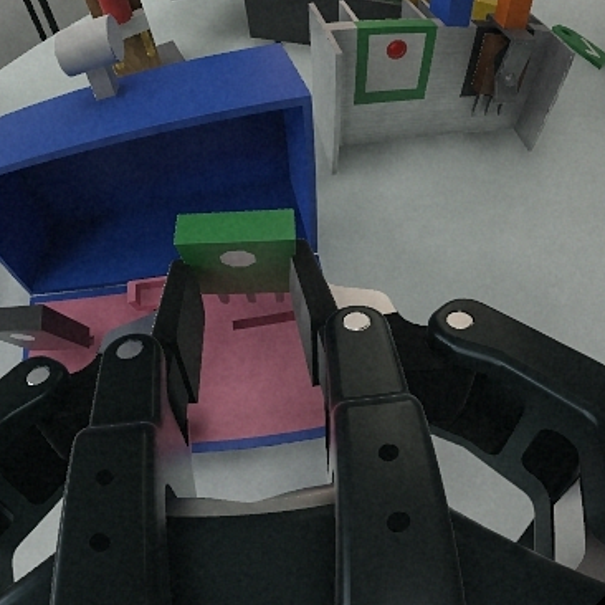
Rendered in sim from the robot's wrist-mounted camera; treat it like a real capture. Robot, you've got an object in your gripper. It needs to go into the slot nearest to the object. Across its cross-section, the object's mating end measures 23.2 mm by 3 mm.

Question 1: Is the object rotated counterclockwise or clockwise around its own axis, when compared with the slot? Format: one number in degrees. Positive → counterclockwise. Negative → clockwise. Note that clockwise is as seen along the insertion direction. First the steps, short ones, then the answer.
Across its lower end, its midline runs from [224, 302] to [282, 301]
Matched to the slot, that would run from [224, 306] to [282, 297]
So it's rolled about 8° clockwise
Answer: -8
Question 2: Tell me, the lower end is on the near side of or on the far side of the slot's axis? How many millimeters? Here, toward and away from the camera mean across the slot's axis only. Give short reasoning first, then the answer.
Lower end at [253, 302], slot at [264, 320]
Gap along the axis ≈ 6.8 mm
Pushed straight in, it lands at [255, 308]
Its miss has a component of 14.0 px to the far side
Scale that way ≈ 2.4 px/mm
Offset = 14.0 / 2.4 = 5.8 mm
Answer: far side, 5.8 mm
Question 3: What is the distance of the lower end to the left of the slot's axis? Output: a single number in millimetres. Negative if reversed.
2.3
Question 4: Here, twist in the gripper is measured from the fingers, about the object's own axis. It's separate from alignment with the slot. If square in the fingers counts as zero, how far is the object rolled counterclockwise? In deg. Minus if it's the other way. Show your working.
Across its lower end, its midline runs from [224, 302] to [282, 301]
Square in the fingers, that would run from [224, 306] to [282, 297]
So it's rolled about 7° clockwise
Answer: -7
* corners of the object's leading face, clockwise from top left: [224, 300], [282, 299], [282, 303], [224, 305]
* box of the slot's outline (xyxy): [232, 310, 296, 330]
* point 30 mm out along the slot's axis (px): [256, 289]
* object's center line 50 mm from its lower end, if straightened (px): [231, 230]
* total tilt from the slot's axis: 2 degrees
